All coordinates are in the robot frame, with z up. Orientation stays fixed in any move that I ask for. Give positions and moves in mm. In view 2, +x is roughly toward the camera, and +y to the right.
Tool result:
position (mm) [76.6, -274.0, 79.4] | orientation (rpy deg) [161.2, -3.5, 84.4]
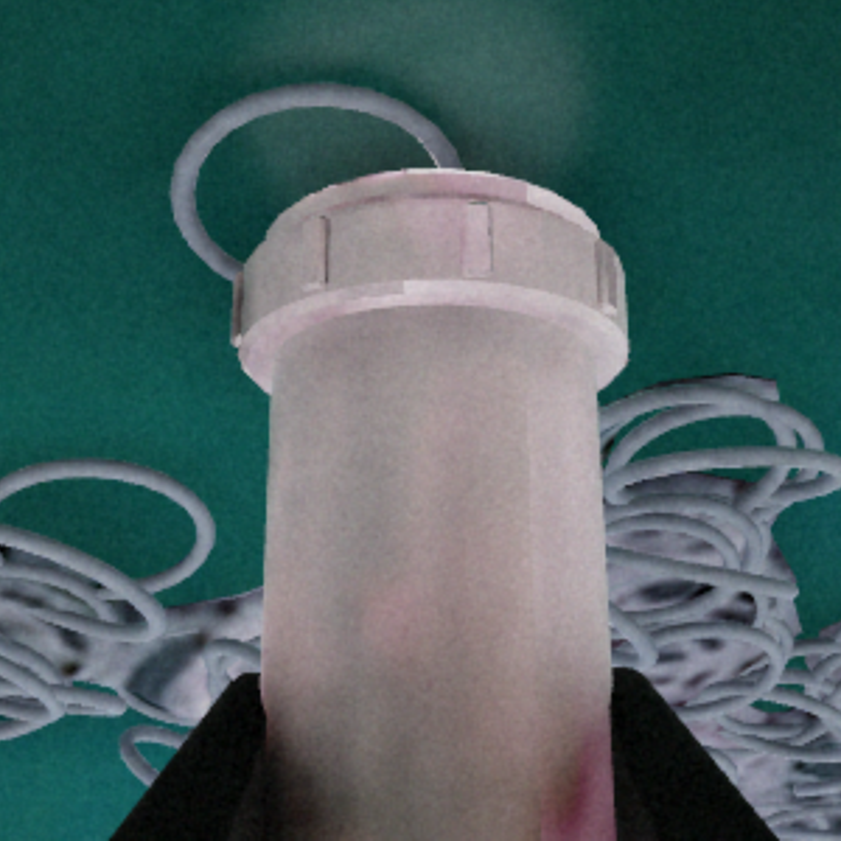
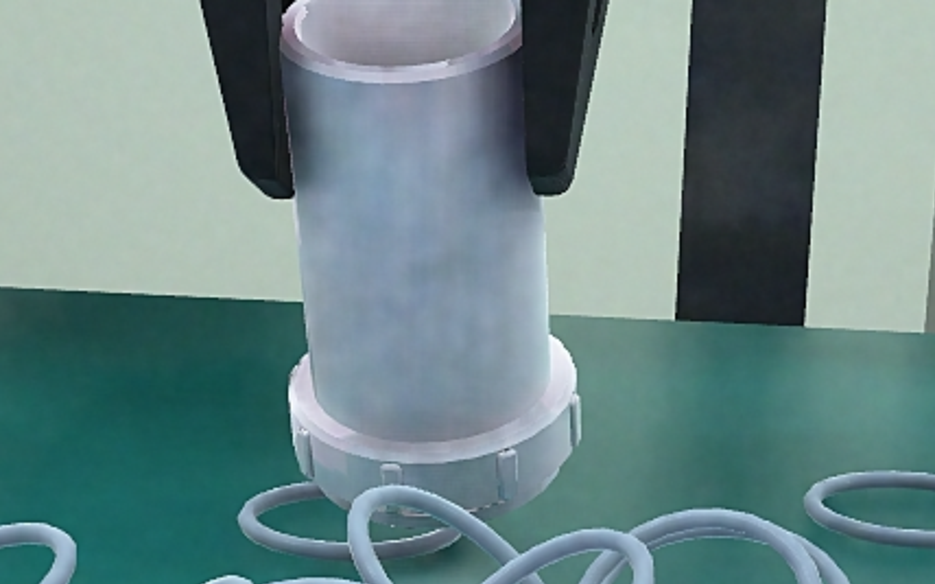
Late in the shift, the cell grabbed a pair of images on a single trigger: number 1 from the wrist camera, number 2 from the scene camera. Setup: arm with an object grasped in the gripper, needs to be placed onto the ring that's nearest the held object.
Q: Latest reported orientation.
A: [161.2, -3.5, 84.4]
